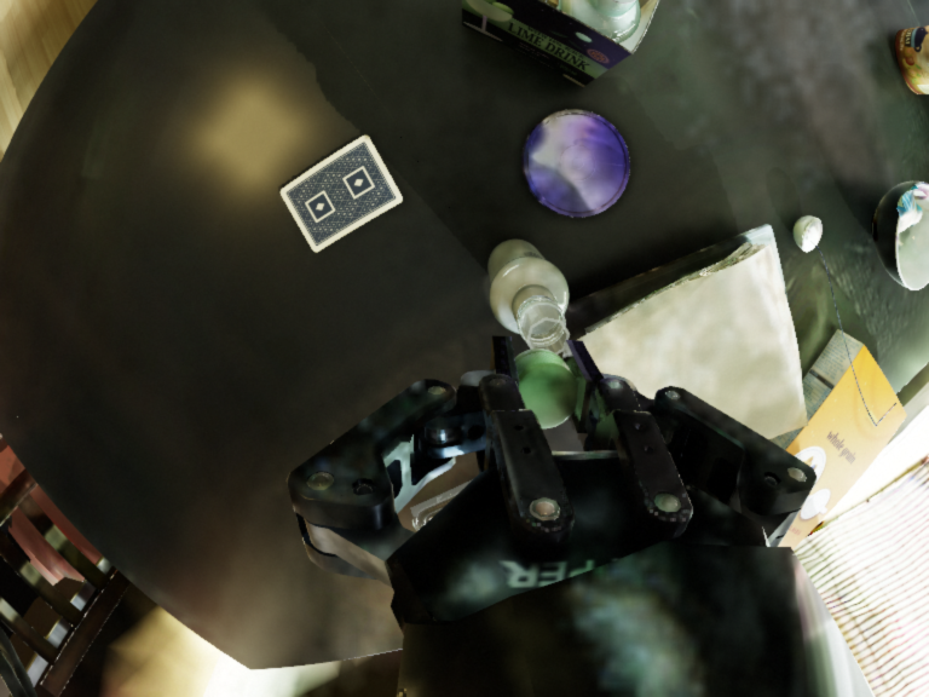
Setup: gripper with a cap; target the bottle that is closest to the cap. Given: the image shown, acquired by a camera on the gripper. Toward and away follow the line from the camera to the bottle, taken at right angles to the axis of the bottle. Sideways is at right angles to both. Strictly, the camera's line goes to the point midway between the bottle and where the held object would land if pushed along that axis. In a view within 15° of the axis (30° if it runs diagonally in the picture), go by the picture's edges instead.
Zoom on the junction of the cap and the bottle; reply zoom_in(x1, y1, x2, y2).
zoom_in(460, 290, 600, 430)
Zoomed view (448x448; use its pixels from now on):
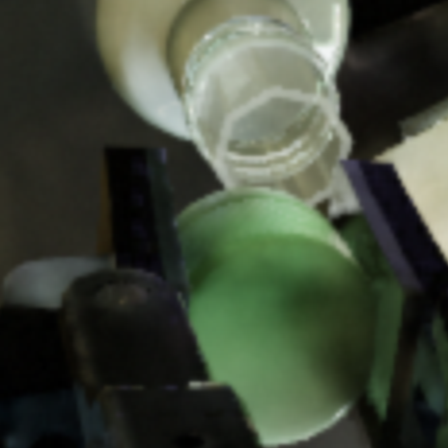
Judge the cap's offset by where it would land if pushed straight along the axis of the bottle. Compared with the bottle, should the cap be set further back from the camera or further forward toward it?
Further forward
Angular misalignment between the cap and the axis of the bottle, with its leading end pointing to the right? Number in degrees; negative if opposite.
-4
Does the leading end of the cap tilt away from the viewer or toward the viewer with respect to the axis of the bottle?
away
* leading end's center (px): (245, 282)
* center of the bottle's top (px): (282, 153)
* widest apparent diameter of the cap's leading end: 197 px
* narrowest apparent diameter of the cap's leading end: 186 px
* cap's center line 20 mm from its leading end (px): (271, 336)
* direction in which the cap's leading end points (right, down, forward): [0.02, -0.23, 0.97]
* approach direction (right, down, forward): [0.01, -0.39, 0.92]
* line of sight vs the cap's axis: 19°
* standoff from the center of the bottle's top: 29 mm
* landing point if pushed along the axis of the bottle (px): (218, 191)
